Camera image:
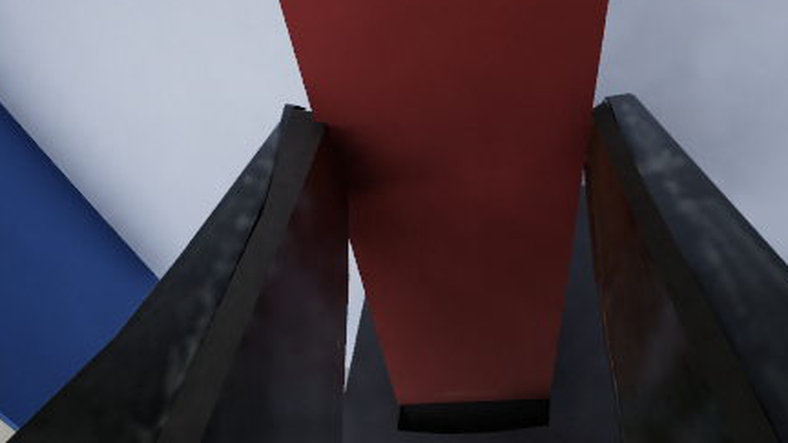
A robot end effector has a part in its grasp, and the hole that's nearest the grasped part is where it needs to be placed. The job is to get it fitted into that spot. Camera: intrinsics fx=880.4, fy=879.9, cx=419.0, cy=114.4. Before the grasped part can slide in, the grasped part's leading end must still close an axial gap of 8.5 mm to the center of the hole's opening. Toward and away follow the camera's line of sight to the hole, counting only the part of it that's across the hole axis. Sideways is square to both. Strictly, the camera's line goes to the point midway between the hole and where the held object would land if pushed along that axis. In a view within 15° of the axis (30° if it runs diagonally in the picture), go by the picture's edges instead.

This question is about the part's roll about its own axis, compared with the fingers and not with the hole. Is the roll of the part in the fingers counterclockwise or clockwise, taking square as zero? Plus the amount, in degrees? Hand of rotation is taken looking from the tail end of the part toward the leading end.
0 degrees
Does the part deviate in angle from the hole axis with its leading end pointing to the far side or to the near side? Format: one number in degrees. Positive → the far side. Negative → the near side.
17
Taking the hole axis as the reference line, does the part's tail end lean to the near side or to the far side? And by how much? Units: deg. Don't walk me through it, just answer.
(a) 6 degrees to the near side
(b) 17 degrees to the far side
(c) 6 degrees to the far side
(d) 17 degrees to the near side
d
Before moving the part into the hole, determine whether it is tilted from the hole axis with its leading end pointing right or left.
left
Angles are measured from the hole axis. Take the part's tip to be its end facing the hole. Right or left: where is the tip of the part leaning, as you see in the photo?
left
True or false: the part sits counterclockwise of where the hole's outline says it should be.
True.
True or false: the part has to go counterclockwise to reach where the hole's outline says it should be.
False.
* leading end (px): (472, 391)
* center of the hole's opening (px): (472, 416)
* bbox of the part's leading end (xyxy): [397, 377, 549, 405]
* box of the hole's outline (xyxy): [396, 397, 550, 433]
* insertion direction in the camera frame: [0.29, 0.72, 0.62]
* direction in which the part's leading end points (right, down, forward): [0.08, 0.59, 0.80]
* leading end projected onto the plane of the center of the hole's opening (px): (484, 415)
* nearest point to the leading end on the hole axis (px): (460, 393)
